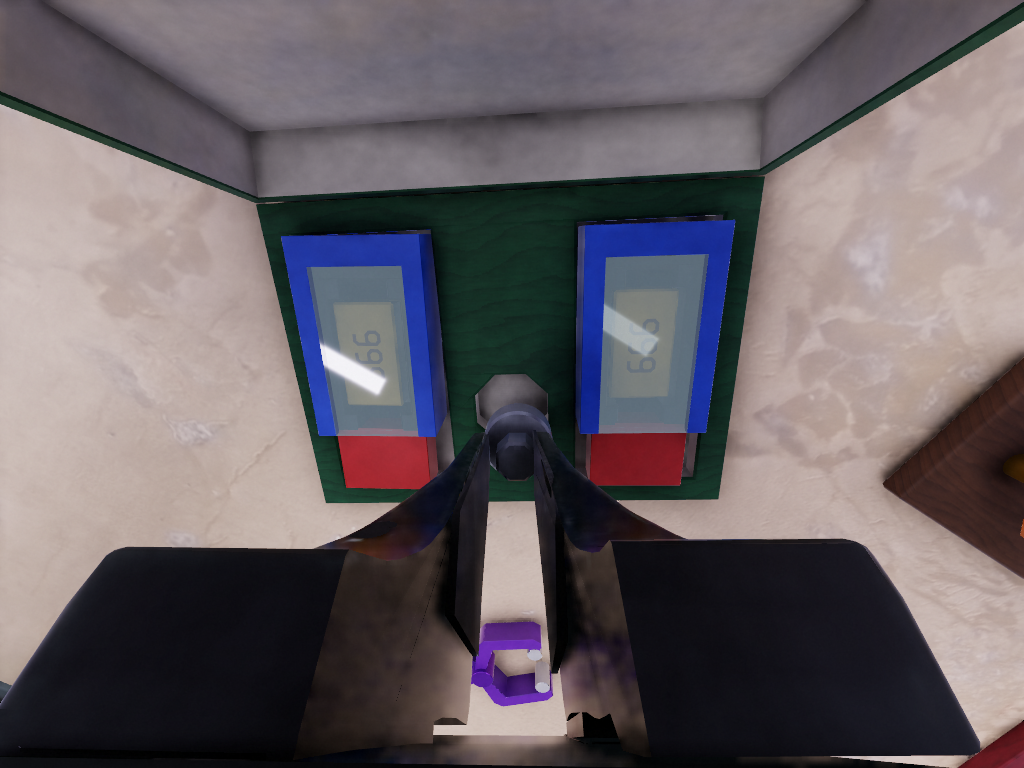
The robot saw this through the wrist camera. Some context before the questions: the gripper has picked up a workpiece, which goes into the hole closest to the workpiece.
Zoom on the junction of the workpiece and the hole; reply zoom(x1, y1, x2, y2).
zoom(420, 320, 630, 530)
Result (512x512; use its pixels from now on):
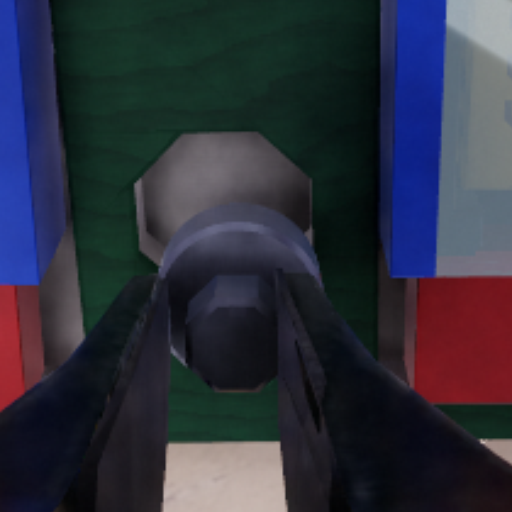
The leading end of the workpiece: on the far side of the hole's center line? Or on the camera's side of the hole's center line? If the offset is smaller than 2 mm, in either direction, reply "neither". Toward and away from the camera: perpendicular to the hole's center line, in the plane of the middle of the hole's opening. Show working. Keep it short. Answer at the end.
Leading end at [239, 278], hole at [223, 218]
Gap along the axis ≈ 5.0 mm
Pushed straight in, it lands at [240, 264]
Its miss has a component of 44.5 px away from the camera
Scale that way ≈ 5.49 px/mm
Offset = 44.5 / 5.49 = 8.1 mm
=> Far side
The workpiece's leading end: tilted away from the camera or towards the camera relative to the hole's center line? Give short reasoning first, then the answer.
Leading end at [239, 278]
20 mm back along its center line: [237, 325]
If it were straight, that would be at [234, 341]
The difference has a component of 15.0 px towards the camera
At about 6.12 px/mm, that's 15.0 / 6.12 = 2.5 mm
Its tail end leans asin(2.5 / 20) = 7° that way, so its leading end points away from the camera
=> Away
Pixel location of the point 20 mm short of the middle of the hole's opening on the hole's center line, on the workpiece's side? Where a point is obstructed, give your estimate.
[216, 272]
